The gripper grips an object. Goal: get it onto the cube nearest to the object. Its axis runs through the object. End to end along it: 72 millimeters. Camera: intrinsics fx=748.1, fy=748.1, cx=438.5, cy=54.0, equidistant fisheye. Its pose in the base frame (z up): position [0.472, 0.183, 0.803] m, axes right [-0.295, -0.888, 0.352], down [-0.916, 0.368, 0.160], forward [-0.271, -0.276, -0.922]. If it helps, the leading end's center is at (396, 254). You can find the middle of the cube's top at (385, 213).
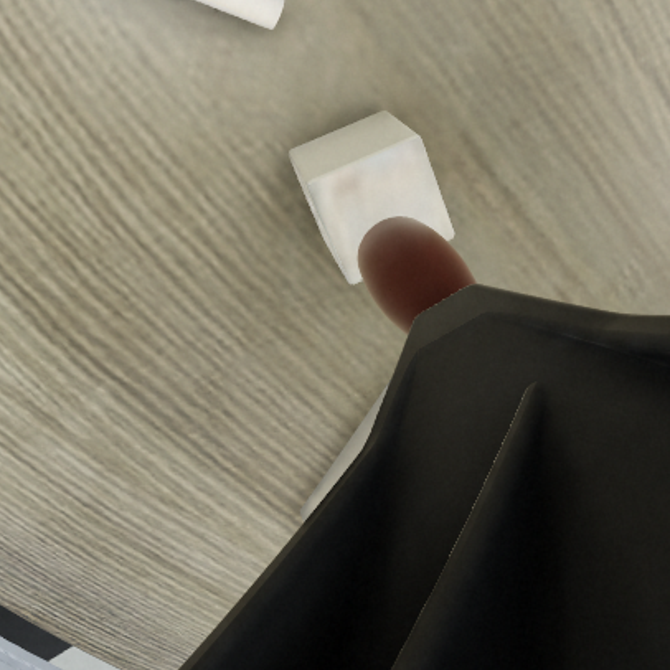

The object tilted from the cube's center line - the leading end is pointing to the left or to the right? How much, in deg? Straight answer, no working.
right, 3°

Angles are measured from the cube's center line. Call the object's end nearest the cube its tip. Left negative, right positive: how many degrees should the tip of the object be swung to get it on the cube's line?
-3°

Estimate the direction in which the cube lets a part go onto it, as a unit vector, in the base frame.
[0.00, 0.00, -1.00]

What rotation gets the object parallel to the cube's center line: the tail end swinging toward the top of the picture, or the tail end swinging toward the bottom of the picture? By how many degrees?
down, 6°

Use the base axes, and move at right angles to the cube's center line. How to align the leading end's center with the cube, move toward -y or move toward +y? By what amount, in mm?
-y, 3 mm

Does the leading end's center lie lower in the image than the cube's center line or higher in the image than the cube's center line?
lower

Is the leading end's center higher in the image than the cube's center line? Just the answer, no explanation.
no

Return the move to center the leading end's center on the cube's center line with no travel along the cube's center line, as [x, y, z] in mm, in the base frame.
[1.3, -3.5, 0.0]

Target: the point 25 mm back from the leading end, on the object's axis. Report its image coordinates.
(429, 295)

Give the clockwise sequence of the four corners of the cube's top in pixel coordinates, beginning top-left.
(306, 185), (422, 135), (457, 238), (350, 288)

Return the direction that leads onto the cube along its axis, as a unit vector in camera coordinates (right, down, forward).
[-0.35, -0.16, 0.92]

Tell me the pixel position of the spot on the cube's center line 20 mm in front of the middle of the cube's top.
(412, 246)

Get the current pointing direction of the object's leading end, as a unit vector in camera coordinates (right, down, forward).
[-0.29, -0.05, 0.95]

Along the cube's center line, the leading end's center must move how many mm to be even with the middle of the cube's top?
18 mm

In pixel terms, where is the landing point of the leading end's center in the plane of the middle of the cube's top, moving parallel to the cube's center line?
(374, 224)

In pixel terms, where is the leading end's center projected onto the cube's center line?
(409, 242)
